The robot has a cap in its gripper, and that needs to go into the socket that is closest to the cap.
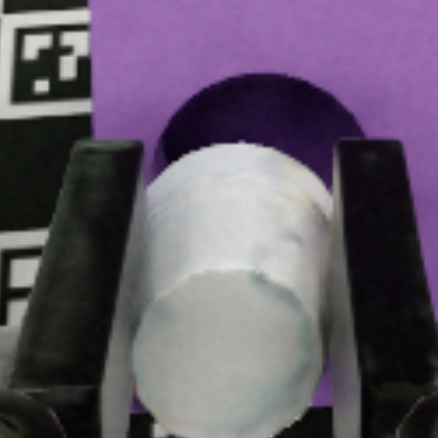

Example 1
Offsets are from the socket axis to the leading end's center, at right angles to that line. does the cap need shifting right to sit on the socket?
yes
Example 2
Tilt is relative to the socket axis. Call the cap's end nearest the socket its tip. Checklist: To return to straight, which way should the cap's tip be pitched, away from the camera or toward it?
The tip should be pitched 3° toward the camera.
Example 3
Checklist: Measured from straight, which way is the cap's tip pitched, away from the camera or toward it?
The tip is pitched 3° away from the camera.
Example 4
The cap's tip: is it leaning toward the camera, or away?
away
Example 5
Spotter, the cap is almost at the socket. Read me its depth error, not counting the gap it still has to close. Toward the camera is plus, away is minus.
-4.3 mm
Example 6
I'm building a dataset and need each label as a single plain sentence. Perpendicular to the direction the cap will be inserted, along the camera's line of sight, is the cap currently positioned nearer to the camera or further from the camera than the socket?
It is positioned further from the camera.
